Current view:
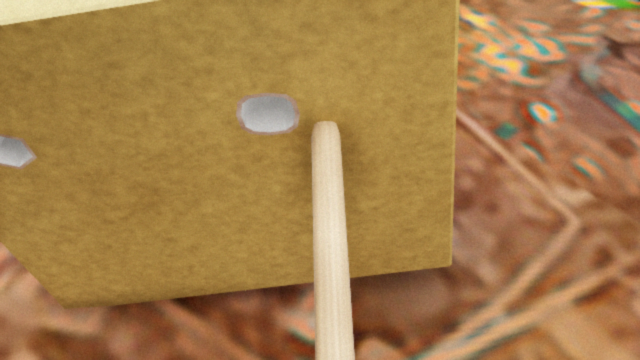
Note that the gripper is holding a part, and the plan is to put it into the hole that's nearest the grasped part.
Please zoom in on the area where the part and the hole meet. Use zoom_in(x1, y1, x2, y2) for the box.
zoom_in(160, 30, 470, 340)
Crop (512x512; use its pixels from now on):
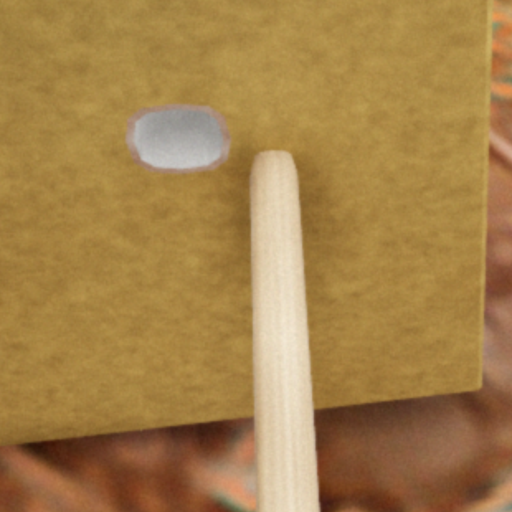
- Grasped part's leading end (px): x=273, y=162
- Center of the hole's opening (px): x=178, y=140
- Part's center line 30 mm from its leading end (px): x=282, y=391
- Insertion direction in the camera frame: [-0.05, -0.76, 0.65]
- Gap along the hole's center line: 1.0 mm
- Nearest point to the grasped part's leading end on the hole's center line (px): x=178, y=146

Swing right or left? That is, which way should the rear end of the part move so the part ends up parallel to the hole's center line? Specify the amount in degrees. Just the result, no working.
Right, 1 degree

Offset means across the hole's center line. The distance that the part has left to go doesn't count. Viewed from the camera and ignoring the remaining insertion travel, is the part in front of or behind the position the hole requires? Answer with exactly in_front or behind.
behind

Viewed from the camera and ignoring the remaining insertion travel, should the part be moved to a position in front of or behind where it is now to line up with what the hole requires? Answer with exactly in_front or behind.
in_front

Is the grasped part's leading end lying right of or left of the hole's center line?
Right
